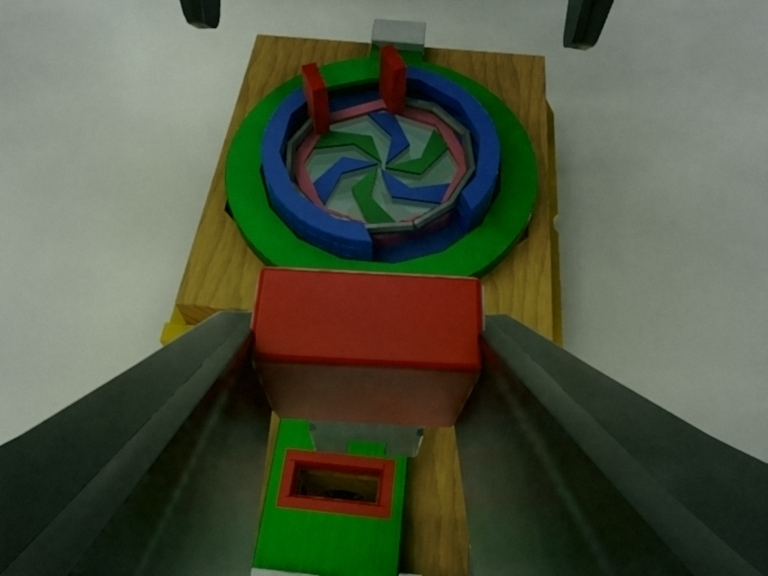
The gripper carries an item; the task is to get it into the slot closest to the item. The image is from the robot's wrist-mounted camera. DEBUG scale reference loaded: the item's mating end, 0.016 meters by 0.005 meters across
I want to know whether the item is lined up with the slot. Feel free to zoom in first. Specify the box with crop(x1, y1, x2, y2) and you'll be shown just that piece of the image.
crop(120, 146, 550, 576)
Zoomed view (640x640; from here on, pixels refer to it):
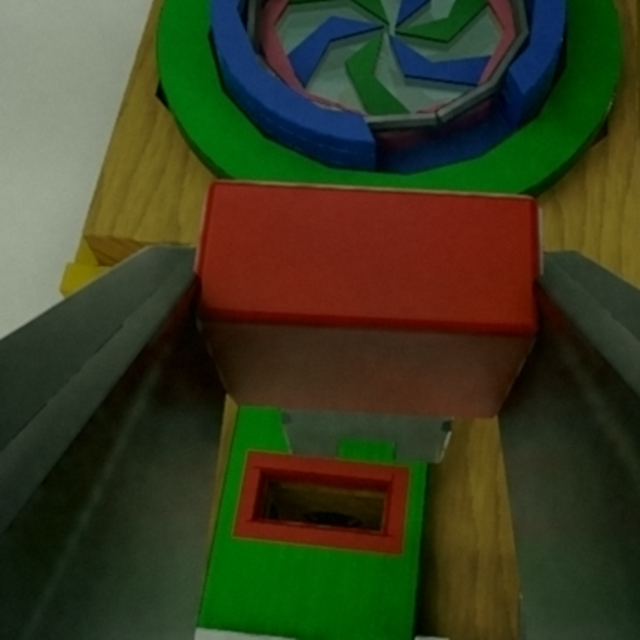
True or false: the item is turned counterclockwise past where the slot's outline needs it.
True
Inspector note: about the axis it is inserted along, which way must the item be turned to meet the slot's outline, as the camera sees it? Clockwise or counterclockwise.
clockwise
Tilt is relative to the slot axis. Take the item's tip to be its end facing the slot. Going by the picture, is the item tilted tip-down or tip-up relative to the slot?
tip-up
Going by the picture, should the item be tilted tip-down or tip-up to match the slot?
tip-down
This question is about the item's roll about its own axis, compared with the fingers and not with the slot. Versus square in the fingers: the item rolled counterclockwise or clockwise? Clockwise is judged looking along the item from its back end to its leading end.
clockwise
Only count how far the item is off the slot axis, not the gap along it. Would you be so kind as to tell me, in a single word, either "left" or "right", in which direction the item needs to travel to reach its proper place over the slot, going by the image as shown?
left
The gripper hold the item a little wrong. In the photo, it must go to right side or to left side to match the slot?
Left side
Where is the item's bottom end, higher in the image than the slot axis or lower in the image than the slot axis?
lower
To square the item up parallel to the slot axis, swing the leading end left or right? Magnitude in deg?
right, 1 deg
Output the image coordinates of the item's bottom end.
(366, 444)
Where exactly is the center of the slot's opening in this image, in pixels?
(322, 501)
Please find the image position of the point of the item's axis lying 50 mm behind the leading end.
(370, 264)
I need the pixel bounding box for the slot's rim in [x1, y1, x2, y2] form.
[255, 470, 389, 532]
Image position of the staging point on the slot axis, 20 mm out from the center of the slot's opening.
(313, 458)
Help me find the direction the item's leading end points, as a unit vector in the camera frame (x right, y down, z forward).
[-0.03, 0.44, 0.90]
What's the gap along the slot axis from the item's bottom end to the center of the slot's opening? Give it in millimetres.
Can't tell exactly when looking along the axis: roughly 22 to 37 mm. A look from the side would help.
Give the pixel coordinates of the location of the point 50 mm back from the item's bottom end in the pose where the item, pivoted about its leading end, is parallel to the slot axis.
(354, 213)
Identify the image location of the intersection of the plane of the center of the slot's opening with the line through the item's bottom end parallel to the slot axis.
(370, 511)
